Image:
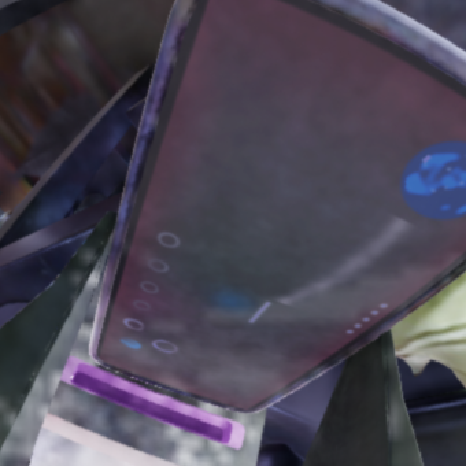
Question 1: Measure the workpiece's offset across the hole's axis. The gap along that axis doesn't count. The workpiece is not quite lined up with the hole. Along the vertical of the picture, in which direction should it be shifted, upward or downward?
Downward

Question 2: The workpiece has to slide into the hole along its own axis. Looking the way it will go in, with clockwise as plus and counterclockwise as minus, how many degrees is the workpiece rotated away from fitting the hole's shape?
-2°

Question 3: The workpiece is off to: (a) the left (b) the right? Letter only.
b

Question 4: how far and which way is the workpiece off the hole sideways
5 mm right

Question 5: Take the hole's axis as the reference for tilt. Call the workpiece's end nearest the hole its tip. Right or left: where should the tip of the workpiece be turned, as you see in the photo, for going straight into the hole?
left

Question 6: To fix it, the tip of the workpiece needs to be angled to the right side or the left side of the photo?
It needs to be angled to the left side.

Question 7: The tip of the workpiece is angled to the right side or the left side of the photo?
It is angled to the right side.

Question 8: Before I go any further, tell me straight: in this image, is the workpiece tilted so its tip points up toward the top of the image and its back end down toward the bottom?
Yes

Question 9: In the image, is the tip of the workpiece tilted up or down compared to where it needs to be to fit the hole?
up

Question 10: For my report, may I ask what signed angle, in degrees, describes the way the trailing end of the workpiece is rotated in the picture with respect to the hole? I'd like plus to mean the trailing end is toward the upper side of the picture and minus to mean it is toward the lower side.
-5°
